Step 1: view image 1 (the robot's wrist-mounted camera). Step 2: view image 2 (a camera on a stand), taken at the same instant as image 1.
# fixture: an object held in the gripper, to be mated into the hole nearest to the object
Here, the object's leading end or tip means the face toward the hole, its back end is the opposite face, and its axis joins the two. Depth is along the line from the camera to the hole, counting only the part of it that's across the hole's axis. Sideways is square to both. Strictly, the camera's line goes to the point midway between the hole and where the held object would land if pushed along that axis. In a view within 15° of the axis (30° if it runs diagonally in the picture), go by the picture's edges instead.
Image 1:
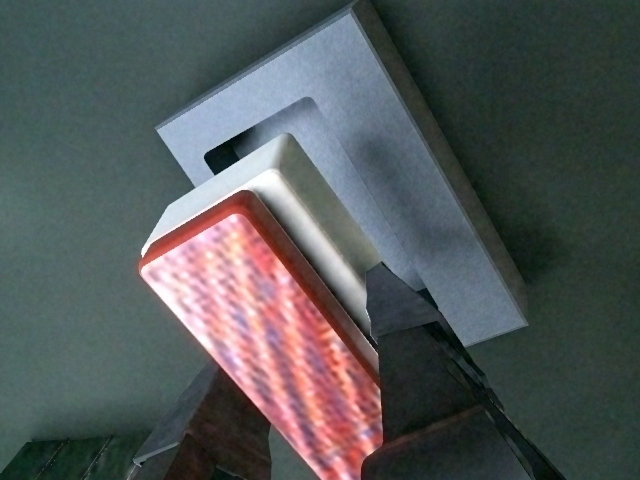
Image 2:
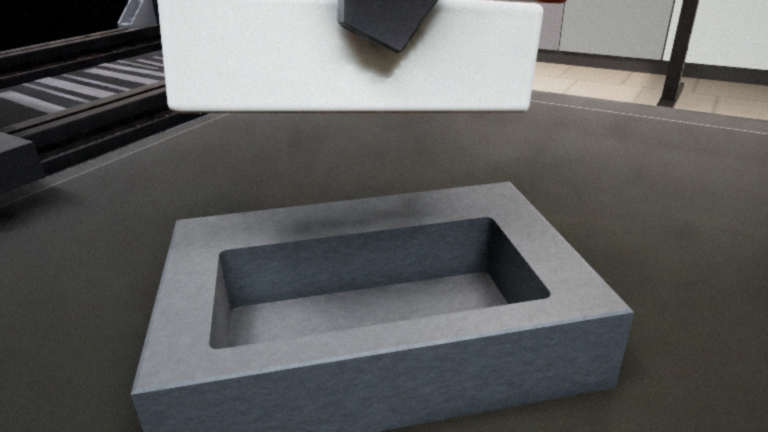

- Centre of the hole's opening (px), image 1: (322, 234)
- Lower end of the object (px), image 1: (317, 285)
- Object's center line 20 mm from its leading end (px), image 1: (308, 338)
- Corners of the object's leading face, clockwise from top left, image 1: (164, 205), (289, 126), (457, 358), (339, 412)
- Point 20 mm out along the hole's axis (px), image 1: (306, 269)
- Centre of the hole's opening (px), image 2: (373, 272)
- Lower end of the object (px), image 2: (347, 98)
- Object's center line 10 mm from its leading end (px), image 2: (349, 50)
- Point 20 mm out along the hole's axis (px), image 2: (370, 196)
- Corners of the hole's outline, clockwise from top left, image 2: (219, 250), (491, 216), (554, 297), (208, 350)
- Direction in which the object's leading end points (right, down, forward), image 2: [-0.05, 0.92, 0.38]
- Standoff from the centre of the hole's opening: 39 mm
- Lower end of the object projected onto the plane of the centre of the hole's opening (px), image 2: (357, 250)
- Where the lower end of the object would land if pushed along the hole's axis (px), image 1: (348, 213)

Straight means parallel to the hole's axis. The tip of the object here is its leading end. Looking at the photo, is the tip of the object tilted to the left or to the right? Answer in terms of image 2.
To the left.

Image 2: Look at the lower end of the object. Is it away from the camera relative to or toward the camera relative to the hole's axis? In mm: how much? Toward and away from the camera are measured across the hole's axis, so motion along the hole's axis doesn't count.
10 mm away

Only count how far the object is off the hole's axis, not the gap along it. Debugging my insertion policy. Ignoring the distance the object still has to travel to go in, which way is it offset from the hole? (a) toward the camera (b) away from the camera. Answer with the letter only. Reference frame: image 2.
b

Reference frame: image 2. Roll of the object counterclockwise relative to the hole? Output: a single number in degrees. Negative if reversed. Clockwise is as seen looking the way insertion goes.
2

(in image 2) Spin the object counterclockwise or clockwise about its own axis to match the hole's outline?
Clockwise

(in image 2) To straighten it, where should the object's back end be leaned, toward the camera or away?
It should be leaned toward the camera.

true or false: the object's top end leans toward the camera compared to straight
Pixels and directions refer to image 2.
false

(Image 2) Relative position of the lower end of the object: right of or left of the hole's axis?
Left
